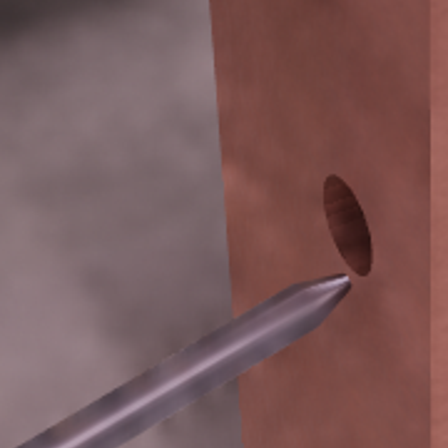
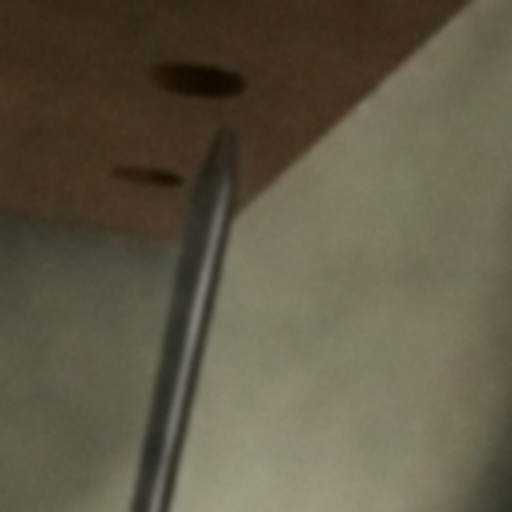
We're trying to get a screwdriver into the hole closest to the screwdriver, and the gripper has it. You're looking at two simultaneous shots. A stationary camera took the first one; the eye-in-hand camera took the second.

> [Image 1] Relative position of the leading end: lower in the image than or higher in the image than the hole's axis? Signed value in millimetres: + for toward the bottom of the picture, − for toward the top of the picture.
+5

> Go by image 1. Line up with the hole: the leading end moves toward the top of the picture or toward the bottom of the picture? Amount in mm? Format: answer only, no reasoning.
up, 5 mm
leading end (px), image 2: [227, 128]
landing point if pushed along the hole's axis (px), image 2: [235, 95]
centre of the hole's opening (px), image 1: [347, 225]

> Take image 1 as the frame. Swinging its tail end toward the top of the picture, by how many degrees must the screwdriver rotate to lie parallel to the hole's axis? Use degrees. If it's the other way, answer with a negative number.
+10
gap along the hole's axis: 2 mm
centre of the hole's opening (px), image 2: [195, 81]
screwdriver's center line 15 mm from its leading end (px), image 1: [203, 368]
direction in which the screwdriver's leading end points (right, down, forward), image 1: [0.83, -0.46, 0.31]
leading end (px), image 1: [347, 280]

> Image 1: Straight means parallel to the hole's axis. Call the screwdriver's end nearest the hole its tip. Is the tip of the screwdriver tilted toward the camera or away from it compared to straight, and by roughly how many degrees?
Toward the camera, 5°

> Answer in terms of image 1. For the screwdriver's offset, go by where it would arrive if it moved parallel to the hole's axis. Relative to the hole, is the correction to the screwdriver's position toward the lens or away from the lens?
Away from the lens

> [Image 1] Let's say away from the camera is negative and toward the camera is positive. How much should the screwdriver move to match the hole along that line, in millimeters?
-1 mm
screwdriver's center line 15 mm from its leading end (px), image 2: [187, 321]
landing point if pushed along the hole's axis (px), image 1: [370, 271]
